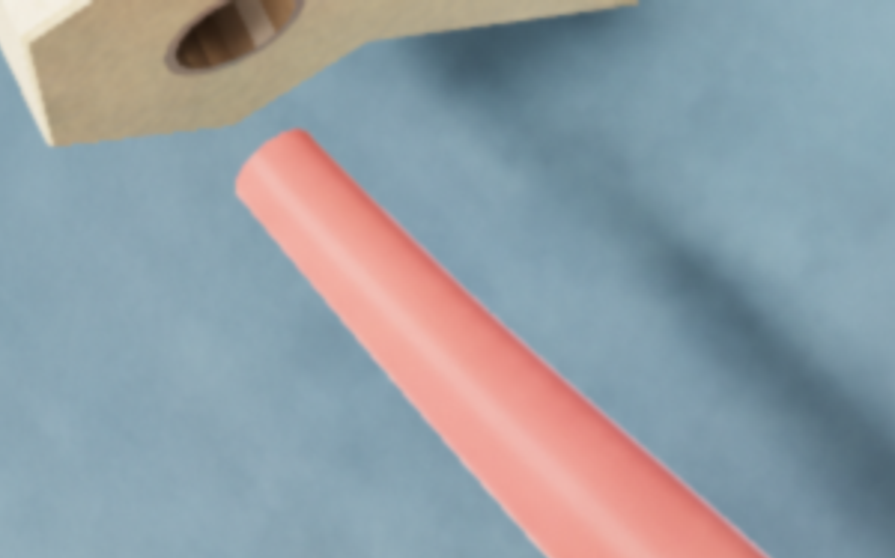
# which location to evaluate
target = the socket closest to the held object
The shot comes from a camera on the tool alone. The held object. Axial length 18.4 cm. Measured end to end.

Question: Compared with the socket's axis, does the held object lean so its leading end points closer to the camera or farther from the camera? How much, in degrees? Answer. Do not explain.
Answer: 7 degrees farther

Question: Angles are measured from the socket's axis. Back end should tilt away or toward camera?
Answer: away

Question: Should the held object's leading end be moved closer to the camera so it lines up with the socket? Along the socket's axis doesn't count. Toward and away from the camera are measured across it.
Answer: yes

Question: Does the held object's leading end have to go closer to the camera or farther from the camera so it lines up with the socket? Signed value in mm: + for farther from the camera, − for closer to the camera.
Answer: -3.3

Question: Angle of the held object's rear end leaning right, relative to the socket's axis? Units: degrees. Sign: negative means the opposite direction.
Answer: 15

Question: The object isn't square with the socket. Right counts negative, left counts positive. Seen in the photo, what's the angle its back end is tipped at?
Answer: -15°
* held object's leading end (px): (272, 164)
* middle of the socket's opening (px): (235, 30)
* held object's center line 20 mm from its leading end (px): (428, 332)
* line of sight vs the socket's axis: 66 degrees
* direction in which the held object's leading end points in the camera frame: [-0.67, -0.72, 0.17]
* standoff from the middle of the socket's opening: 10.4 mm
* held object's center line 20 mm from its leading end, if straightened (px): (376, 374)
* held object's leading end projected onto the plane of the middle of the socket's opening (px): (219, 56)
